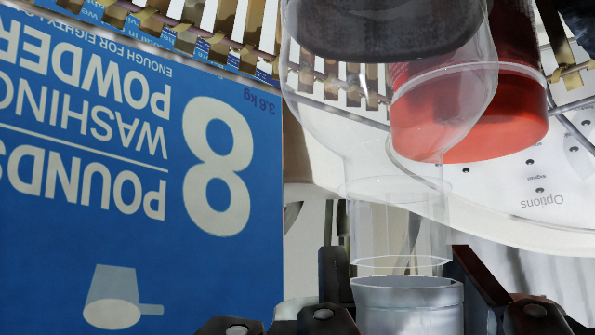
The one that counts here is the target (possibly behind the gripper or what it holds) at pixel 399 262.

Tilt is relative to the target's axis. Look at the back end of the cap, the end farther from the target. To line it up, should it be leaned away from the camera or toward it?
Toward it

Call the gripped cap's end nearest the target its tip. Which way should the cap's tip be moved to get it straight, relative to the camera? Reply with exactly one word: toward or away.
away

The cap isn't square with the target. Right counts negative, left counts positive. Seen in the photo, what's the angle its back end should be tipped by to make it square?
-2°

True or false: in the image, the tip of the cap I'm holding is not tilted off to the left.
True

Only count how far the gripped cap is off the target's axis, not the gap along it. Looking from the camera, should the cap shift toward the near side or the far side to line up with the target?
Near side

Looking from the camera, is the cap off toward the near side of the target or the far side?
Far side

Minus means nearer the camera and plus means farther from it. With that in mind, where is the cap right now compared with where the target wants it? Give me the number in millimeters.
+3.6 mm
